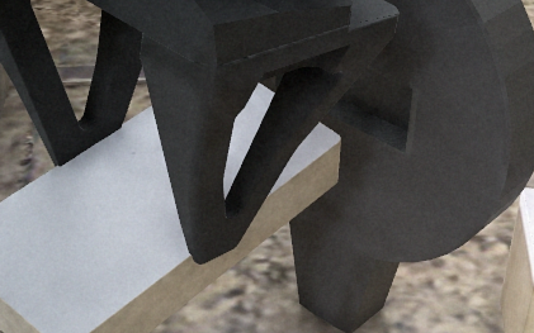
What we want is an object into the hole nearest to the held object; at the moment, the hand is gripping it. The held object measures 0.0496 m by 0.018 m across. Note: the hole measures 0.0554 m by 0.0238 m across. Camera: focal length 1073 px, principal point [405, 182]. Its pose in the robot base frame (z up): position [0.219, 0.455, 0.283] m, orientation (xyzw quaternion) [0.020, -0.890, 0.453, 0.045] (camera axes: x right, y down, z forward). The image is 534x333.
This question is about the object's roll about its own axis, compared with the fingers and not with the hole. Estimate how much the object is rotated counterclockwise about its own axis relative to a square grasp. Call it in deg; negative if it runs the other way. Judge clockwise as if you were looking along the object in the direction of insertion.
-5.0
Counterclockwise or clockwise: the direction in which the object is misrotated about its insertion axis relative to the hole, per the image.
clockwise
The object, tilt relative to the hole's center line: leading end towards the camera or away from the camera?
towards
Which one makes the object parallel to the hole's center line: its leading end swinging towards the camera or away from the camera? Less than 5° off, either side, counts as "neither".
away
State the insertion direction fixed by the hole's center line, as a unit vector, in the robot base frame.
[-0.60, -0.80, 0.00]
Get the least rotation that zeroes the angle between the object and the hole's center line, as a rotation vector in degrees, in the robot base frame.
[7, -5, 1]
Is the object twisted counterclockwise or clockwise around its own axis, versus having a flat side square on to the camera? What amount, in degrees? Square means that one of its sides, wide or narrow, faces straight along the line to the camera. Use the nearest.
35.1° counterclockwise
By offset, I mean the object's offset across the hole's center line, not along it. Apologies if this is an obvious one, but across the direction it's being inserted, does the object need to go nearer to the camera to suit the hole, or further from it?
nearer
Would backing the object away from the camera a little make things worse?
Yes
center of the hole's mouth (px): [340, 88]
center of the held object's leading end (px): [282, 118]
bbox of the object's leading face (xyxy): [224, 59, 344, 179]
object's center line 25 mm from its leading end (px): [223, 160]
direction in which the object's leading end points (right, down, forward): [0.62, -0.53, 0.58]
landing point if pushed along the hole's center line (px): [336, 88]
